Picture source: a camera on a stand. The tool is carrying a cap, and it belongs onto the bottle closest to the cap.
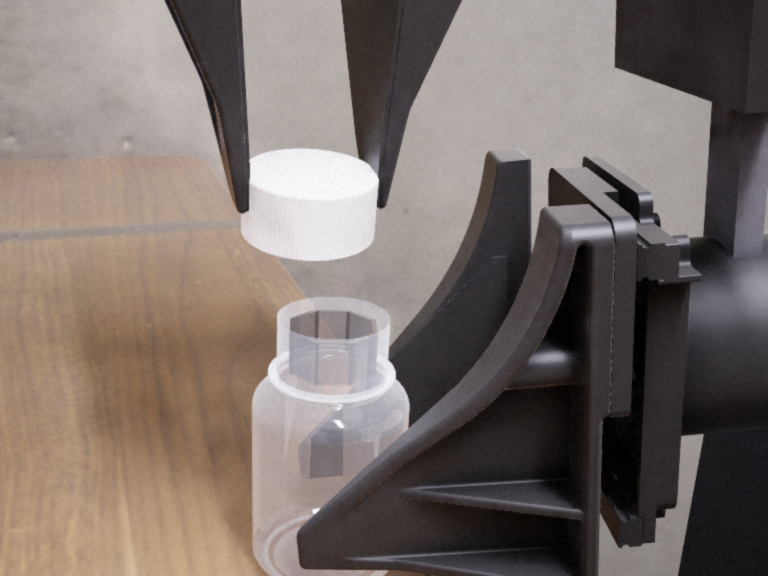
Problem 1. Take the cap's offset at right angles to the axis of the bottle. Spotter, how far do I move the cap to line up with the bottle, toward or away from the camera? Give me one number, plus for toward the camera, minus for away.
+7.3 mm
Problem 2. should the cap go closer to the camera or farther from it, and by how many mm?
closer to the camera, 7.3 mm
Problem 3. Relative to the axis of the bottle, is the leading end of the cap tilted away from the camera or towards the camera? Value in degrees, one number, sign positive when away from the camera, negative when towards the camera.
8
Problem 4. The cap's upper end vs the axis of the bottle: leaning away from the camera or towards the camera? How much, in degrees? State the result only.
towards, 8°
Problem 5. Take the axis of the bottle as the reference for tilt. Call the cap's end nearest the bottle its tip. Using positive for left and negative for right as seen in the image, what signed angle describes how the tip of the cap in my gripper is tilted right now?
2°
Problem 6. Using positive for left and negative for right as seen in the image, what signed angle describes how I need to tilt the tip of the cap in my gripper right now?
-2°
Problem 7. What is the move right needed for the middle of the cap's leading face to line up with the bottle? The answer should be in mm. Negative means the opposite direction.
7.6
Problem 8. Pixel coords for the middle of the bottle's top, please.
[333, 325]
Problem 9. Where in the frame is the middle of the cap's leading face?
[307, 231]
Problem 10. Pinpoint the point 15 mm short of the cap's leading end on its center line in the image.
[310, 181]
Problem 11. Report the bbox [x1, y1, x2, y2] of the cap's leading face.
[241, 205, 373, 261]
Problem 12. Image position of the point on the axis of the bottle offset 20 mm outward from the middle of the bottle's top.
[334, 257]
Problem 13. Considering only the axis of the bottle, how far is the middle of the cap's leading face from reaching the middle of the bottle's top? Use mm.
25.2 mm
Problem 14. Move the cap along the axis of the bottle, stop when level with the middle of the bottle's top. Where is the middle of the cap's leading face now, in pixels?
[306, 315]
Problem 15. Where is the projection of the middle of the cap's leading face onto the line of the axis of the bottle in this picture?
[335, 239]
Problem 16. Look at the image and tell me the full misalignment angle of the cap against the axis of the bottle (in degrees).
8°
